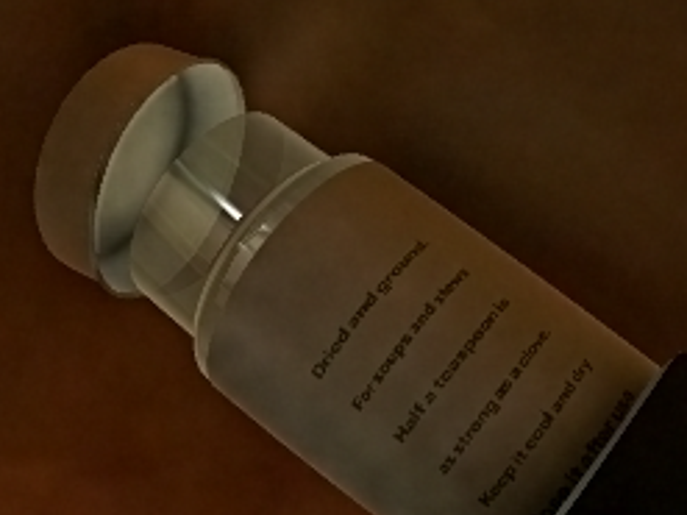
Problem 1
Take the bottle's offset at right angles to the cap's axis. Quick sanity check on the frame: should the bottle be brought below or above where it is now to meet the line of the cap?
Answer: Above
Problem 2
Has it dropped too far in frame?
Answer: Yes
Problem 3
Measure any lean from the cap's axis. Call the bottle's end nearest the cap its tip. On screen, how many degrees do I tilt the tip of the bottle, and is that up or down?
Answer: 12°, down
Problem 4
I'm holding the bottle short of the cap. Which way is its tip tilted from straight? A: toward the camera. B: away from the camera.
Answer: B
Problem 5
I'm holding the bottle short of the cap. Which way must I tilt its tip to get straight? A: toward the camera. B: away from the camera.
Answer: A
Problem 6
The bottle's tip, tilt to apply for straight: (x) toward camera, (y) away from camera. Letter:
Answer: x
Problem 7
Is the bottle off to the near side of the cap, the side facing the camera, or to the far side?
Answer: far
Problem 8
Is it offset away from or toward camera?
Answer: Away
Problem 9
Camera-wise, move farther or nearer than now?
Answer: Nearer
